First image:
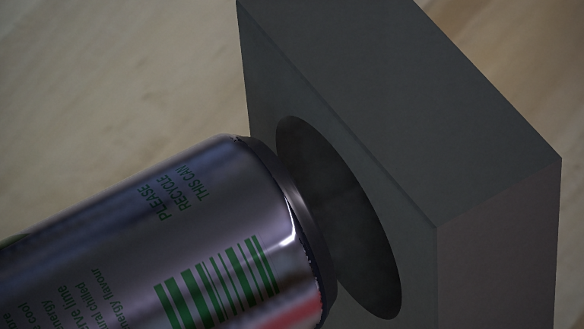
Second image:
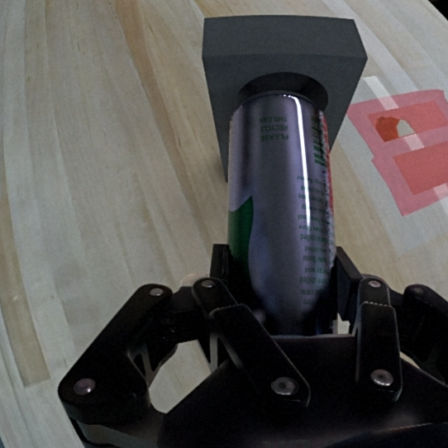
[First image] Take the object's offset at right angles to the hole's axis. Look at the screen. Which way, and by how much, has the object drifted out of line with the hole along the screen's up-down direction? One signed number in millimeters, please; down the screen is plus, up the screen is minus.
-4.8 mm
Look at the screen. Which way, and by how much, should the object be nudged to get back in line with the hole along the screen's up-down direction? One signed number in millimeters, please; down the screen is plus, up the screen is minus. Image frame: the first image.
+4.8 mm
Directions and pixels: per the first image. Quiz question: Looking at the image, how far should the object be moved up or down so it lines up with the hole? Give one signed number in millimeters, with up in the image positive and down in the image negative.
-4.8 mm
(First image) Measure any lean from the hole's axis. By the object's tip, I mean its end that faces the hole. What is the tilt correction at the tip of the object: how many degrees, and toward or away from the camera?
2° away from the camera
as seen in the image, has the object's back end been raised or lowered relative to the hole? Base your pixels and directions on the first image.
it's been raised.
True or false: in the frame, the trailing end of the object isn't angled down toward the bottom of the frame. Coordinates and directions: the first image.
True
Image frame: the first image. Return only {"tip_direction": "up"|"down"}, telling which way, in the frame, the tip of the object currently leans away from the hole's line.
{"tip_direction": "down"}
